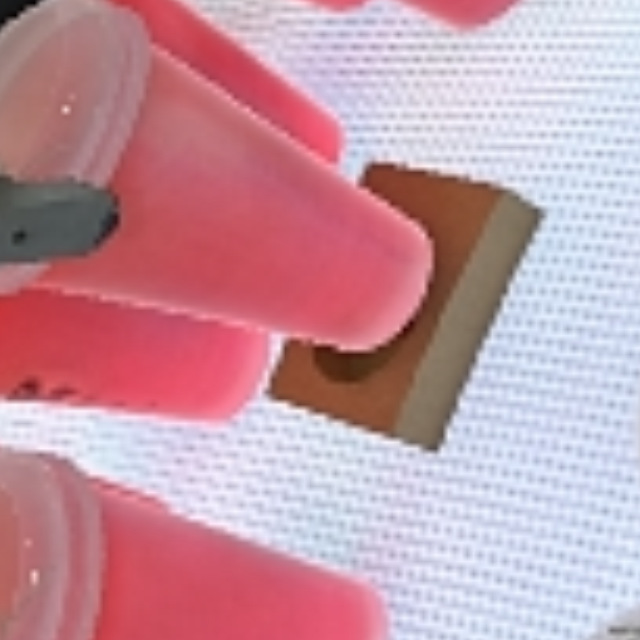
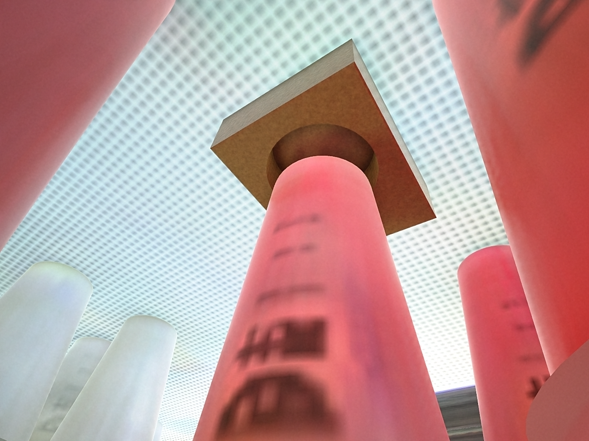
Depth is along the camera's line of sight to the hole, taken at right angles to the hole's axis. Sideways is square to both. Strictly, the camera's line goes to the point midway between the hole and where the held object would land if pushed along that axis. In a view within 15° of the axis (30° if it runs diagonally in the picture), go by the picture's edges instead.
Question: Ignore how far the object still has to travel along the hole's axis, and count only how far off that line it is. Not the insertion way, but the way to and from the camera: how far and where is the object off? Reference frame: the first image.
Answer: 4.8 mm too close to the camera
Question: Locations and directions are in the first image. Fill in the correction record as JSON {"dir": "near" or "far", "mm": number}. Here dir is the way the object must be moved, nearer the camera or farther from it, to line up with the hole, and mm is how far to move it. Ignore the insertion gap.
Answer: {"dir": "far", "mm": 4.8}
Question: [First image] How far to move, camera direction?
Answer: 4.8 mm away from the camera.
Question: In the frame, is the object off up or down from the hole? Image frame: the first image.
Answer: up
